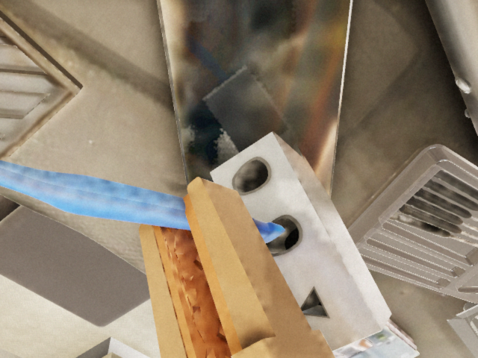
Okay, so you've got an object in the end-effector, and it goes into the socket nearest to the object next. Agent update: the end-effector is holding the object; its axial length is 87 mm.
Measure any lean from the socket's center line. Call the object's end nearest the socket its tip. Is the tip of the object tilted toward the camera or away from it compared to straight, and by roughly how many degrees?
Toward the camera, 11.0°
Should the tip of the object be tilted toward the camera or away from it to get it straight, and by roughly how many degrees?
Away from the camera, 11.0°
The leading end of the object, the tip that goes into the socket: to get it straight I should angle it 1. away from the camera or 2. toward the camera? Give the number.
1
